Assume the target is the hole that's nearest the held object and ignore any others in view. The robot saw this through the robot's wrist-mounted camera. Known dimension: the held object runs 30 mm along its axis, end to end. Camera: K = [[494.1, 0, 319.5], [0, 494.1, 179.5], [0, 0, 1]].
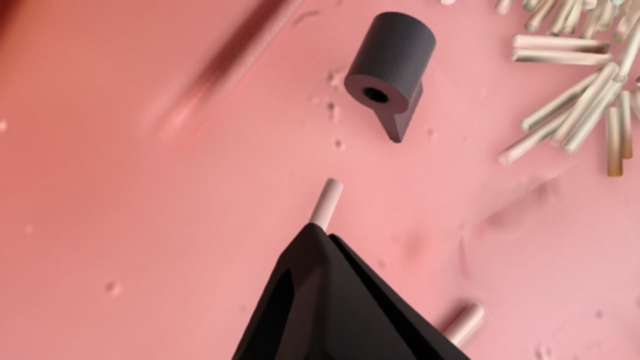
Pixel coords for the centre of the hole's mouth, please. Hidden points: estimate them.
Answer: (375, 95)

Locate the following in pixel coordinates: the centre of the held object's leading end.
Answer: (335, 181)

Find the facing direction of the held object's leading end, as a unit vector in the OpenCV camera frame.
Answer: [0.38, -0.88, 0.28]

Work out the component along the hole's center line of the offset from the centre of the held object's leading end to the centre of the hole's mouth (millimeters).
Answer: 28.2 mm

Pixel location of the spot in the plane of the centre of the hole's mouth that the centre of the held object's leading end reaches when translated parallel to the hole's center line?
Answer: (375, 95)

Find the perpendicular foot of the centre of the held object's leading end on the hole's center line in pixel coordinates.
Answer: (335, 181)
